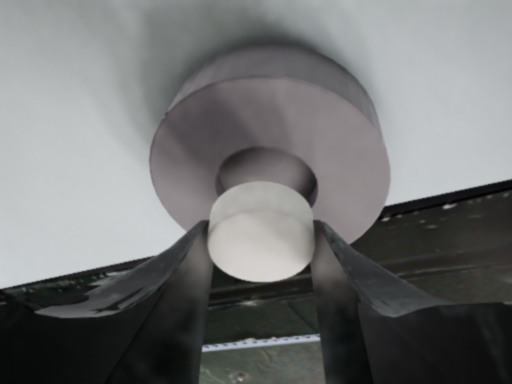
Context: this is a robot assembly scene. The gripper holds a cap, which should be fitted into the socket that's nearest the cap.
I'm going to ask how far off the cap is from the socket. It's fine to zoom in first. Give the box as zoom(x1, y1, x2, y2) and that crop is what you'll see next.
zoom(170, 70, 390, 290)
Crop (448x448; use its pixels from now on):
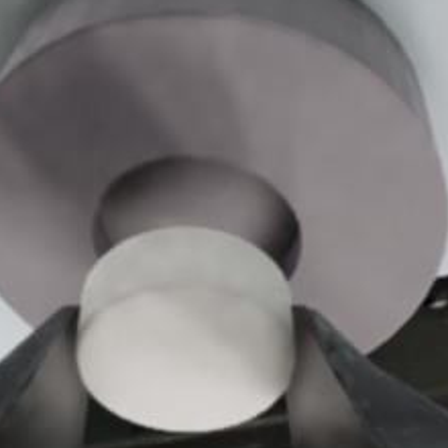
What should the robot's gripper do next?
Tilt the cap's tail end 5 degrees left and 2 degrees to the far side, pivoting on its leading end. Move the cap 2.2 mm to the near side. Then slide it straight in.
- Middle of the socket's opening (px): (194, 243)
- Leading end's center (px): (186, 308)
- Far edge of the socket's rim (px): (183, 314)
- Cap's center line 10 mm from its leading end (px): (185, 344)
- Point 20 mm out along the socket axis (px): (184, 308)
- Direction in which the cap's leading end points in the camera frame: [0.03, -0.64, 0.77]
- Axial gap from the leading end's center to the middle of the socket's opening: 17.9 mm
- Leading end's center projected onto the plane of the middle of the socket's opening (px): (195, 250)
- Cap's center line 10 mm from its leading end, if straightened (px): (180, 345)
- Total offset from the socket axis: 2.2 mm
